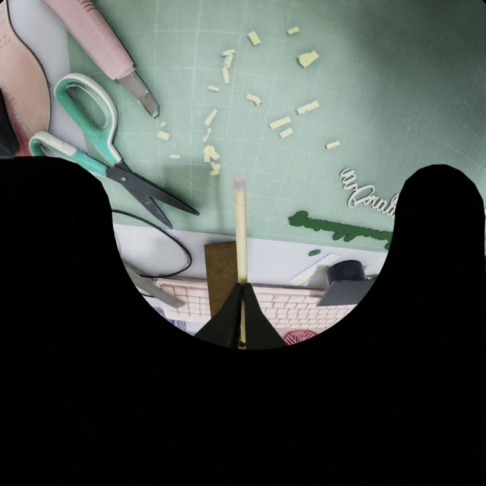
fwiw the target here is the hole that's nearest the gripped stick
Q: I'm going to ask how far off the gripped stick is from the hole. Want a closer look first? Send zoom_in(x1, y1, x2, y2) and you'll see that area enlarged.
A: zoom_in(190, 280, 290, 380)
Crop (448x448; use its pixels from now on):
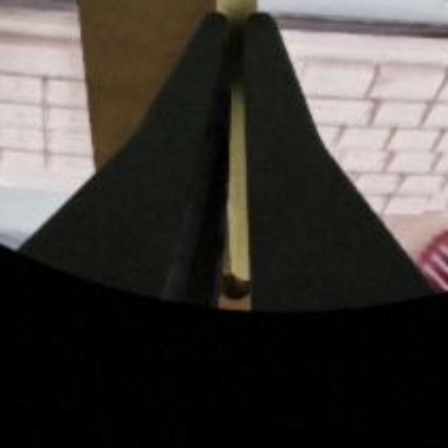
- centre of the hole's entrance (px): [235, 283]
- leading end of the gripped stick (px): [246, 268]
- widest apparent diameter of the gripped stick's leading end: 31 px
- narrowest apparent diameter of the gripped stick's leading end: 25 px
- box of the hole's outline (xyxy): [216, 265, 253, 300]
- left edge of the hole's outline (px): [216, 283]
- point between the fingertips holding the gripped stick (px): [239, 44]
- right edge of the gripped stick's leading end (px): [262, 268]
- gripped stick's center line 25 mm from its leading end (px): [243, 187]
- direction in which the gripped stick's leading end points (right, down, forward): [0.03, 0.82, 0.57]
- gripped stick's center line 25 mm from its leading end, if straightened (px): [247, 231]
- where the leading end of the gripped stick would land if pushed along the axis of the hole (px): [246, 291]
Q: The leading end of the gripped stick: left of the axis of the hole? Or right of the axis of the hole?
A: right
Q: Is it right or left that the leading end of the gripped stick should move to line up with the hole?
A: left
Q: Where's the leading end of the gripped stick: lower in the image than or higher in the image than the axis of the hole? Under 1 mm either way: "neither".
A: lower
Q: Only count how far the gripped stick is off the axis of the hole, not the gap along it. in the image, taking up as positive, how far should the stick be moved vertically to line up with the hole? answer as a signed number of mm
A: +1.8 mm
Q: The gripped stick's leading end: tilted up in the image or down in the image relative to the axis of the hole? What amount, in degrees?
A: 18° down
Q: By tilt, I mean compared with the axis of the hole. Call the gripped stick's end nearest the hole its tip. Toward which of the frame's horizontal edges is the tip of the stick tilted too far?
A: Toward the bottom edge
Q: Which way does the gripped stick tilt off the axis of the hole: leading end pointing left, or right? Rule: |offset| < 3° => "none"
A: none
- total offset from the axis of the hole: 2.8 mm
